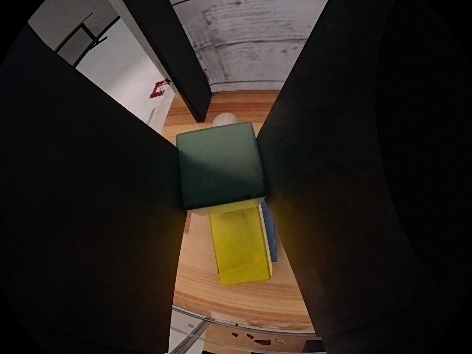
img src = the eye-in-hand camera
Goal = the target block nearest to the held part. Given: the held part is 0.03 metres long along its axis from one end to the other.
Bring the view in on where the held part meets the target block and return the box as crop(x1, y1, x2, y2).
crop(20, 64, 310, 354)
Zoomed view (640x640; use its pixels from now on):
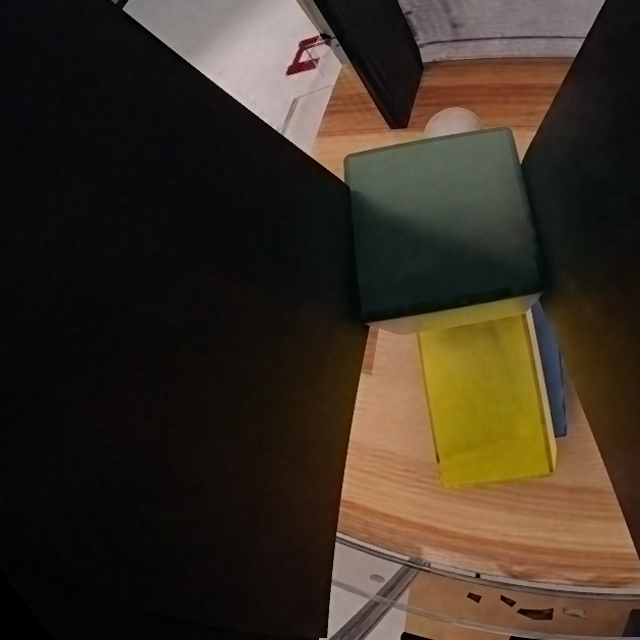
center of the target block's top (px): [476, 370]
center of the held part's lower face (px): [452, 261]
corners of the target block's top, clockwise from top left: [406, 267], [512, 243], [555, 477], [440, 490]
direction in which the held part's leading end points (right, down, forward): [0.01, 0.27, 0.96]
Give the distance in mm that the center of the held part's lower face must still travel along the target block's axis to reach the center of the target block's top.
Can't tell exactly when looking along the axis: about 10 to 21 mm. A look from the side would settle it.
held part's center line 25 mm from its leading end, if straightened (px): [412, 223]
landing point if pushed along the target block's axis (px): [466, 275]
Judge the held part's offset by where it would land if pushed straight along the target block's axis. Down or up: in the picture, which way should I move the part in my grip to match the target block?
down
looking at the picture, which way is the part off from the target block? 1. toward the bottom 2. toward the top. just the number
2
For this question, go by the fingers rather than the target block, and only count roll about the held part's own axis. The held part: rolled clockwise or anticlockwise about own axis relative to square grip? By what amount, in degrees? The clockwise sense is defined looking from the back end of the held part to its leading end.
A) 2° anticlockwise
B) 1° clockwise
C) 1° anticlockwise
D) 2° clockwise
A
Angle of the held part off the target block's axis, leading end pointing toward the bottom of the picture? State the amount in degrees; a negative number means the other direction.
-1
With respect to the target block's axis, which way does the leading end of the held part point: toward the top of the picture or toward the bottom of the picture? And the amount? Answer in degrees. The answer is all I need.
up, 1°
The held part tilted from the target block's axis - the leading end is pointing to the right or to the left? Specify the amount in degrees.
left, 11°
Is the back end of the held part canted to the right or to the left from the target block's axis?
right
